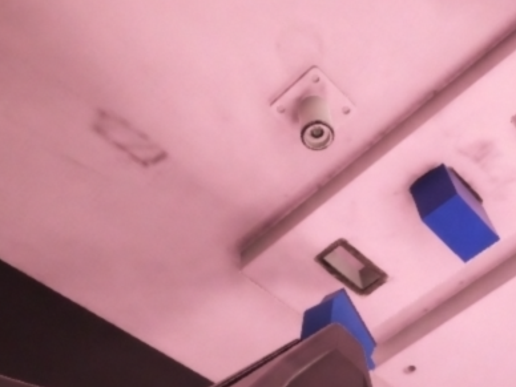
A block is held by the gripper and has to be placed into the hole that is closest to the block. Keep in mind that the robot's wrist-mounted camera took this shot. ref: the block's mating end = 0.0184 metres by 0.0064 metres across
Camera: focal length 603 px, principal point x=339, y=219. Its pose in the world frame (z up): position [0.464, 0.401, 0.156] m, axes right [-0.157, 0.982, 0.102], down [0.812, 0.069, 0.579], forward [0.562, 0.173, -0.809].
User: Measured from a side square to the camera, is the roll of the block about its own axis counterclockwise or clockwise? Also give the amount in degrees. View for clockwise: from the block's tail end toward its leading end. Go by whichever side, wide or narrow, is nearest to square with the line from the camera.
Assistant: Clockwise, 32.6°
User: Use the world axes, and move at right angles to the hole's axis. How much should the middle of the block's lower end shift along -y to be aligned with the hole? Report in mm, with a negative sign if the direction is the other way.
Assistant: -3.3
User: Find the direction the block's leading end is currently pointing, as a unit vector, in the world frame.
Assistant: [0.24, 0.41, -0.88]
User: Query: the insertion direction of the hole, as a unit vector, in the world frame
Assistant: [0.00, 0.00, -1.00]
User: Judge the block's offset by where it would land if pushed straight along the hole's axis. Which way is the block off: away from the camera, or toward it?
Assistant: toward
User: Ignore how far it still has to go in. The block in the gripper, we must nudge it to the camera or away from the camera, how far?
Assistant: Away from the camera, 1.8 mm.
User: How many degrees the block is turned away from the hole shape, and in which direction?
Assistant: 8.9° clockwise
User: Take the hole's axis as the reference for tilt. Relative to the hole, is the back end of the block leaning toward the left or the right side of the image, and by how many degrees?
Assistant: Toward the left side, 18.5 degrees
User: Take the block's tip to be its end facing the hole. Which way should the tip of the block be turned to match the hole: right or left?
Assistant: Left
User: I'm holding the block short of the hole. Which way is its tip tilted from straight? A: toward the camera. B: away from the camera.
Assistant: B
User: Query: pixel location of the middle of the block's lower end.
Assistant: x=350, y=320
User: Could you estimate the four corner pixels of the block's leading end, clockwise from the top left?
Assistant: x=324, y=296, x=343, y=287, x=376, y=344, x=357, y=352
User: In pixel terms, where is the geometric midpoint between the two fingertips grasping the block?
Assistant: x=326, y=342
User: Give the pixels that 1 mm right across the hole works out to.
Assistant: 3.2
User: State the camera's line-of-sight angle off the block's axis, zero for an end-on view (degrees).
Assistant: 30.1°
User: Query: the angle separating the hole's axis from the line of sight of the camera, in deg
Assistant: 40.8°
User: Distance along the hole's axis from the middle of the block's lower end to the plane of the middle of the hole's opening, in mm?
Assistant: 23.2 mm
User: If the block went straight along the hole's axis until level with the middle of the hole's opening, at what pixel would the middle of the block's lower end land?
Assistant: x=341, y=266
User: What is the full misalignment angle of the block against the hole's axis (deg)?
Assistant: 28.2°
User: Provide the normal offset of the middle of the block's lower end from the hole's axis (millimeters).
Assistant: 3.4 mm
